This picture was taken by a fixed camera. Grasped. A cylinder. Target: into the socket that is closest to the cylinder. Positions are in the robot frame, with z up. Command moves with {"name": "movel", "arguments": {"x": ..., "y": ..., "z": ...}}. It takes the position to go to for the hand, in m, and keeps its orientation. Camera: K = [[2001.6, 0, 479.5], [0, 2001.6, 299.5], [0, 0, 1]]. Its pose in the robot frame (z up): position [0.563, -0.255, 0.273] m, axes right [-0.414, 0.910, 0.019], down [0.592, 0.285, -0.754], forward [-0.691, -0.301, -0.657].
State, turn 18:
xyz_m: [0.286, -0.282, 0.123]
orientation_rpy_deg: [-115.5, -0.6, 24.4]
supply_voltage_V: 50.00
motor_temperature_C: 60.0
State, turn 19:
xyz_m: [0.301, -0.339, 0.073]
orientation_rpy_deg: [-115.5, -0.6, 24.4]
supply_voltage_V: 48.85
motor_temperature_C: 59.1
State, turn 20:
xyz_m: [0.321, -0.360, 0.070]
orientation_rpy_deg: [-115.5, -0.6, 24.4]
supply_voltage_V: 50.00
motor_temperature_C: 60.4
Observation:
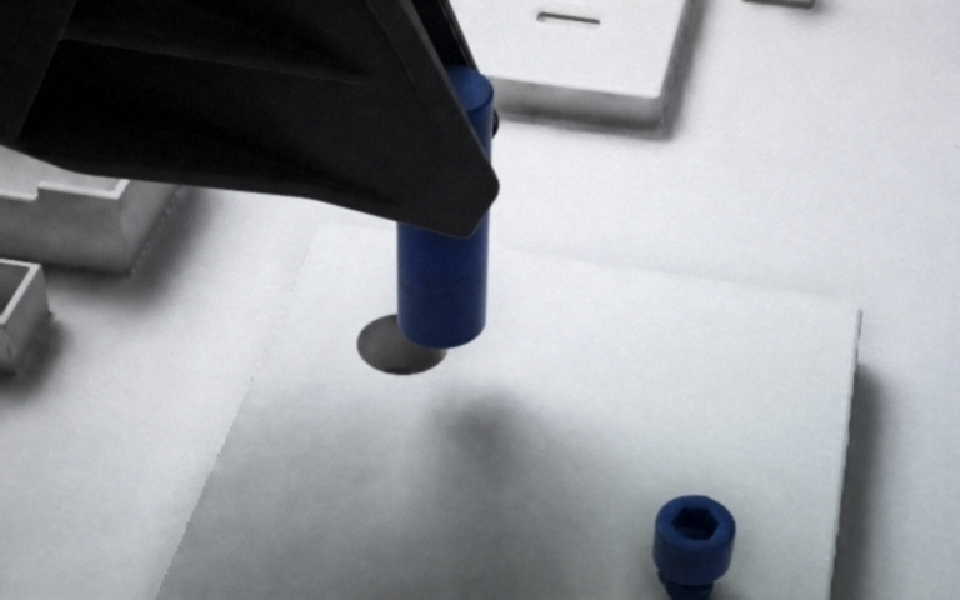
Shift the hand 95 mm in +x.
{"name": "movel", "arguments": {"x": 0.416, "y": -0.360, "z": 0.070}}

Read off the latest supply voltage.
50.00 V

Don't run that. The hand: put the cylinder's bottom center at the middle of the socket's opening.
{"name": "movel", "arguments": {"x": 0.316, "y": -0.370, "z": 0.056}}

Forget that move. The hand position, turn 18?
[0.286, -0.282, 0.123]
